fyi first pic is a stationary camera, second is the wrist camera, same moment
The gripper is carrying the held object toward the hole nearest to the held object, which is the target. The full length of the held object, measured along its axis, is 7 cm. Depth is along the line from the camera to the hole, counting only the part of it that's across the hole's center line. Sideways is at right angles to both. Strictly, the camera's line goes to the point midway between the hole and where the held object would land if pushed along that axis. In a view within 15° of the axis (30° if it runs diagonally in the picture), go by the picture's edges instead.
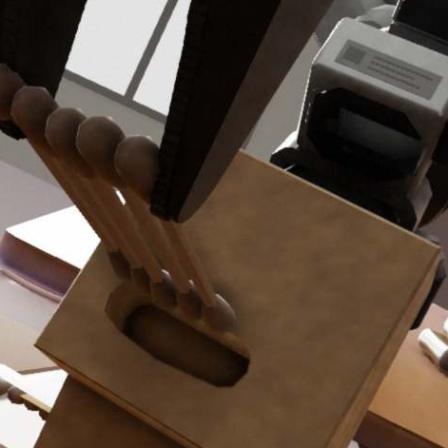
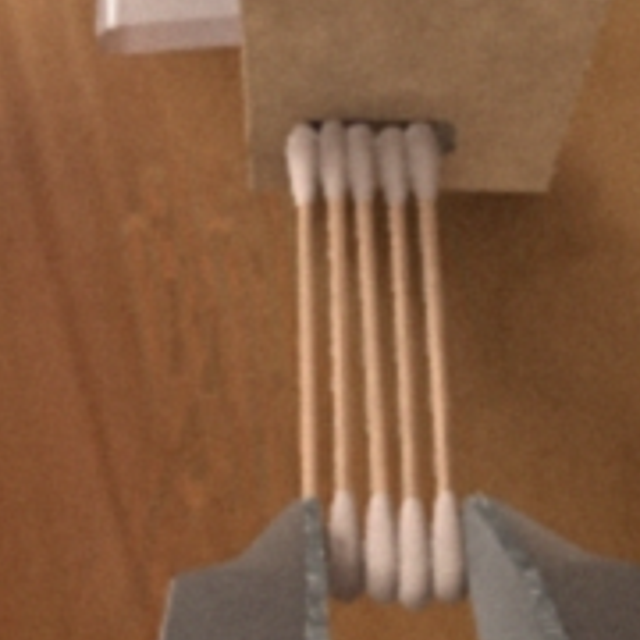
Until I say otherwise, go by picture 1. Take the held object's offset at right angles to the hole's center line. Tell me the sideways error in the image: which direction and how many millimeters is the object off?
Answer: Right, 3.0 mm
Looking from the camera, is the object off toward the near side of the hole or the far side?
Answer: Far side
